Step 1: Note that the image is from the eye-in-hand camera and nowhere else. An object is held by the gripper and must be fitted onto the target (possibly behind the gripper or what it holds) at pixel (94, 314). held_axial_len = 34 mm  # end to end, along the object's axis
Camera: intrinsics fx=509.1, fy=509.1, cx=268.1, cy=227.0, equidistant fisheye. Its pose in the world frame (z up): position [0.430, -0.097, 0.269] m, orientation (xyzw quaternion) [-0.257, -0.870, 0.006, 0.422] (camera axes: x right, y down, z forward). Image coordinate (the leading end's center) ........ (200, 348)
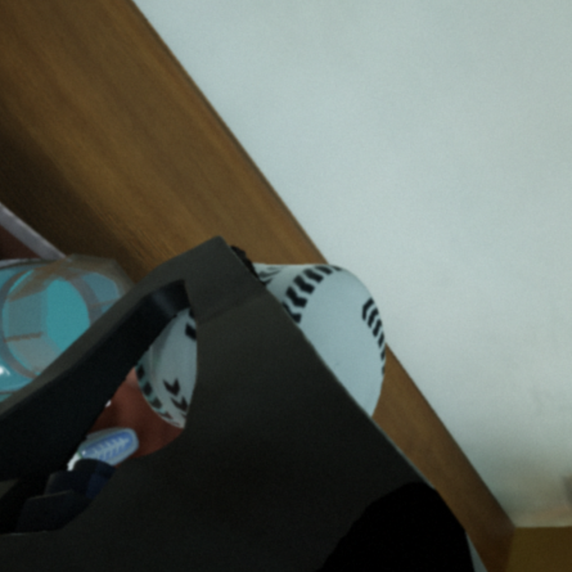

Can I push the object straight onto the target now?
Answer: No. Swing the object's rear end 8 degrees toward the top of the picture and 2 degrees away from the viewer, pivoting on its leading end. Shift the object 9.9 mm toward the top of the picture and 13.7 mm toward the viewer. Then slide it straight on.
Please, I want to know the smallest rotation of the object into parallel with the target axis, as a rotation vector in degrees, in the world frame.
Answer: [6, -5, 0]
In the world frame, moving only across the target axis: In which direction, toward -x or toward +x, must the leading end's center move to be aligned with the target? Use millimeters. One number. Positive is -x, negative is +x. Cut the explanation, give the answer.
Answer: -7.4
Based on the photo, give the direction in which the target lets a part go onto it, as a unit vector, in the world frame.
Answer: [0.00, 0.00, -1.00]
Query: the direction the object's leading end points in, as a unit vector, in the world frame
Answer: [-0.09, -0.10, -0.99]
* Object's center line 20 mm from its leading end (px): (272, 357)
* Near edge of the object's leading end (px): (130, 360)
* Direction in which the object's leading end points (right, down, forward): [-0.72, 0.10, 0.69]
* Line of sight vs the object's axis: 39 degrees
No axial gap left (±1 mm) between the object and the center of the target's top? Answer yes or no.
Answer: No
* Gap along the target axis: 16.5 mm
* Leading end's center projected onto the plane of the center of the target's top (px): (153, 352)
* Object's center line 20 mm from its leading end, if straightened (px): (273, 341)
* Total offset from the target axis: 16.9 mm
